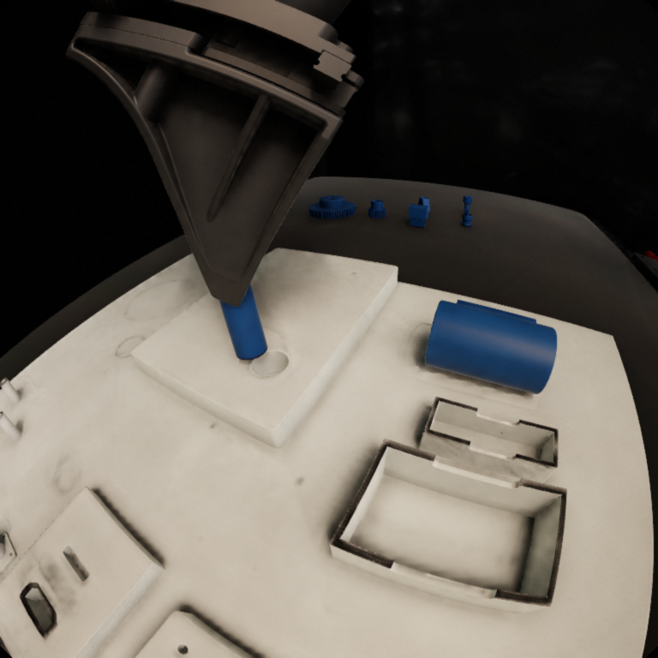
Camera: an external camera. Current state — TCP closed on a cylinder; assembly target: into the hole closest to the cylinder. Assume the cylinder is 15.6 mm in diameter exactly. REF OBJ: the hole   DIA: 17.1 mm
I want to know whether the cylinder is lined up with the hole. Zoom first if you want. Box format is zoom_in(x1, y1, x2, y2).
zoom_in(210, 290, 310, 390)
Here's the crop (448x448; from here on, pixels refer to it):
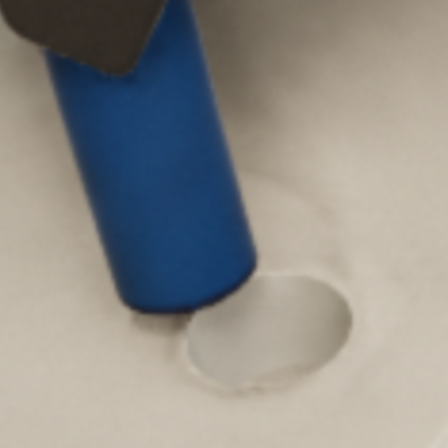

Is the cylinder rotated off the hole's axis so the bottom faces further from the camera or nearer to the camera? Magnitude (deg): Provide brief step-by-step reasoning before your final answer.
If it were straight, the cylinder would be seen about 52° from end-on
It's seen about 61° from end-on
Its top leans 61 - 52 = 9° further from the camera, so its bottom points nearer to the camera
Answer: 9 degrees nearer

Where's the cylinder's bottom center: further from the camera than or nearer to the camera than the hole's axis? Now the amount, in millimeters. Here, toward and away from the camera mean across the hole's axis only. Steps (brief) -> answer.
Bottom at (188,276), hole at (268,327)
Gap along the axis ≈ 2.5 mm
Pushed straight in, it lands at (193,294)
Its miss has a component of 50.5 px further from the camera
Scale that way ≈ 6.14 px/mm
Offset = 50.5 / 6.14 = 8.2 mm
Answer: 8.2 mm further
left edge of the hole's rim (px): (186,348)
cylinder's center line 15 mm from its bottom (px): (151,152)
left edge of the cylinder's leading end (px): (118,296)
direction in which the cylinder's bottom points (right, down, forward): [0.13, 0.87, 0.48]
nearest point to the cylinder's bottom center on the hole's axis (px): (263,309)
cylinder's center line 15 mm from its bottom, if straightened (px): (157,161)
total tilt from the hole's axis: 9 degrees
